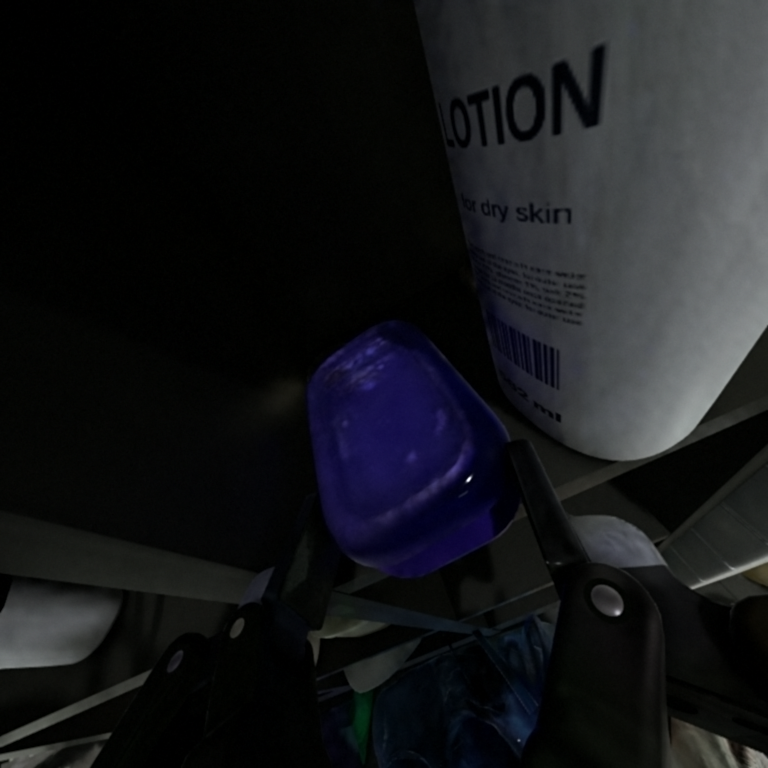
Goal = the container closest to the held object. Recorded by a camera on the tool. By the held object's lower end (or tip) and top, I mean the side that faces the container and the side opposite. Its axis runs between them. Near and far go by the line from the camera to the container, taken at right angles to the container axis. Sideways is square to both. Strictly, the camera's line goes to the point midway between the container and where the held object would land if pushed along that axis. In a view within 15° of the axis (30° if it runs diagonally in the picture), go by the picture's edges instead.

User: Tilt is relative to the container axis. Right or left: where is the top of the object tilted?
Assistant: left
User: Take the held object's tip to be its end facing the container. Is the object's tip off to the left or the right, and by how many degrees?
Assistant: The right, 5°
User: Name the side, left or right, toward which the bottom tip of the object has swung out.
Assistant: right
